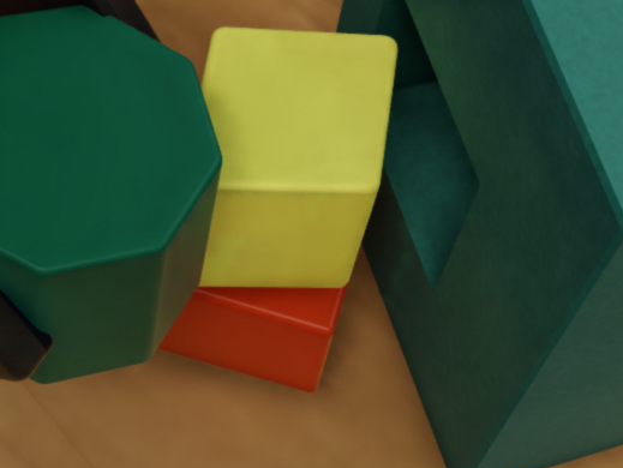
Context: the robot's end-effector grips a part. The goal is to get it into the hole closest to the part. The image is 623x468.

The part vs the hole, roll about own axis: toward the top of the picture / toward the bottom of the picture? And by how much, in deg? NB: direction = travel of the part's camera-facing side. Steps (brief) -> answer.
Across its leading end, its midline runs from (180, 121) to (215, 234)
Matched to the hole, that would run from (180, 121) to (215, 234)
So it's rolled about 0°
Answer: 0°
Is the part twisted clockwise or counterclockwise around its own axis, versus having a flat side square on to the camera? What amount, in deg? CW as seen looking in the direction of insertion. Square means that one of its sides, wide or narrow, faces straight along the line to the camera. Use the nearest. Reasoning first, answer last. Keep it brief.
Across its leading end, its midline runs from (180, 121) to (215, 234)
Square to the camera, that would run from (184, 112) to (210, 241)
So it's rolled about 27° counterclockwise
Answer: Counterclockwise, 27°
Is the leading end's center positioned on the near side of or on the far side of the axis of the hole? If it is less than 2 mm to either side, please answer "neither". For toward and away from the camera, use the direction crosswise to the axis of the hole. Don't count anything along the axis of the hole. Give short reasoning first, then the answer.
Leading end at (197, 177), hole at (413, 138)
Gap along the axis ≈ 39.0 mm
Pushed straight in, it lands at (453, 117)
Its miss has a component of 42.9 px to the near side
Scale that way ≈ 2.06 px/mm
Offset = 42.9 / 2.06 = 20.8 mm
Answer: Near side
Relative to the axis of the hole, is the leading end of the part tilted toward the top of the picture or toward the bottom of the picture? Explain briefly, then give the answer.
Leading end at (197, 177)
20 mm back along its center line: (54, 203)
If it were straight, that would be at (56, 210)
The difference has a component of 7.1 px toward the top of the picture
At about 7.39 px/mm, that's 7.1 / 7.39 = 1.0 mm
Its tail end leans asin(1.0 / 20) = 3° that way, so its leading end points toward the bottom of the picture
Answer: Down
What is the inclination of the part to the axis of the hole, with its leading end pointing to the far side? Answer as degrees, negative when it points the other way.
1
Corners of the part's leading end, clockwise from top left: (190, 48), (228, 168), (204, 291), (172, 184)
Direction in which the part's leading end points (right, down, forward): [0.92, -0.21, 0.32]
